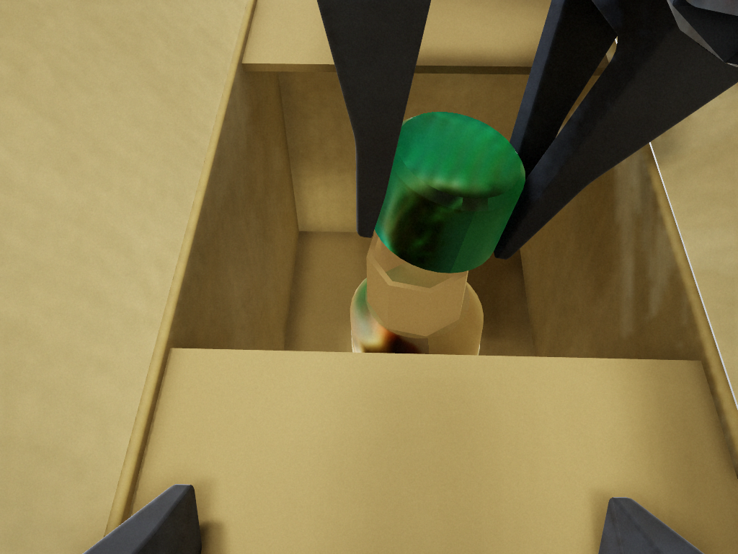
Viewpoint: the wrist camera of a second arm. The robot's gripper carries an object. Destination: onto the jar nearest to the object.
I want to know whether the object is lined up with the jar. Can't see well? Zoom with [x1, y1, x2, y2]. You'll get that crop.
[310, 150, 550, 390]
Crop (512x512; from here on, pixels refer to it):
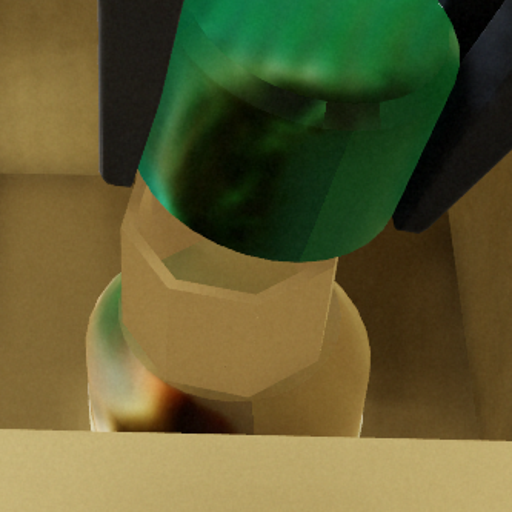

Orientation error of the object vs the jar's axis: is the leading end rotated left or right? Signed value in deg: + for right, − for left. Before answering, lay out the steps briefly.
Leading end at [265, 155]
20 mm back along its center line: [314, 28]
If it were straight, that would be at [278, 25]
The difference has a component of 36.3 px right
At about 9.58 px/mm, that's 36.3 / 9.58 = 3.8 mm
Its back end leans asin(3.8 / 20) = 11° that way, so its leading end points left
=> -11

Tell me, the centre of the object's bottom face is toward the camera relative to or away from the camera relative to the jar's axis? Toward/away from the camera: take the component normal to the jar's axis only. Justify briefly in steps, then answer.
Leading end at [265, 155], jar at [234, 212]
Gap along the axis ≈ 5.3 mm
Pushed straight on, it lands at [262, 185]
Its miss has a component of 28.8 px away from the camera
Scale that way ≈ 6.4 px/mm
Offset = 28.8 / 6.4 = 4.5 mm
=> Away

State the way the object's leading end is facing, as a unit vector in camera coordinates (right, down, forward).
[-0.18, 0.61, 0.77]

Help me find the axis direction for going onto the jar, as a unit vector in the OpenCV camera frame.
[0.01, 0.62, 0.78]

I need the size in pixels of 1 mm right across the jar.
8.6

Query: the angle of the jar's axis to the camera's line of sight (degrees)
41 deg

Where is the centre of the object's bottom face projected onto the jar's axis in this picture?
[237, 182]
